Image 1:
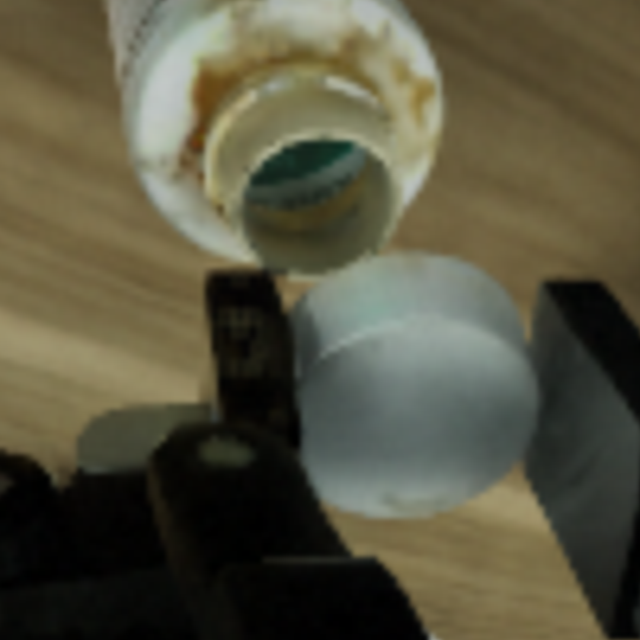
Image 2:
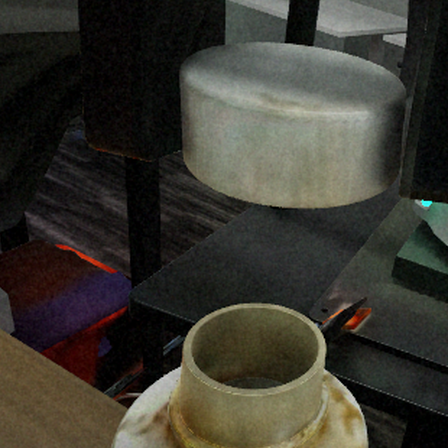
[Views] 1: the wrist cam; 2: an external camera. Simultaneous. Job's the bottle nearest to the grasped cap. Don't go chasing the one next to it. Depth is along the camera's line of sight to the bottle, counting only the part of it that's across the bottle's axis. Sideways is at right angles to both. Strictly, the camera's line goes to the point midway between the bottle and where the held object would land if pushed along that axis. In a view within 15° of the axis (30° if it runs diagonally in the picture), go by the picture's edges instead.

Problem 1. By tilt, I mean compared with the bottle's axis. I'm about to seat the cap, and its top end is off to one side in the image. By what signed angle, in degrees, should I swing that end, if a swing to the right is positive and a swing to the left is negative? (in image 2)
4°

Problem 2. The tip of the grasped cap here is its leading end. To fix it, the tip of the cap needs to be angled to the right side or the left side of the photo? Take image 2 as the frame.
It needs to be angled to the left side.

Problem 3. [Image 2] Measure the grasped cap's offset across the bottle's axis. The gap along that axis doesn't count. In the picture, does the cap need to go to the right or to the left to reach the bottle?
It needs to go to the left.

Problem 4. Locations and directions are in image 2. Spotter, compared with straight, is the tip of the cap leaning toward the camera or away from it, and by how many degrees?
Away from the camera, 3°
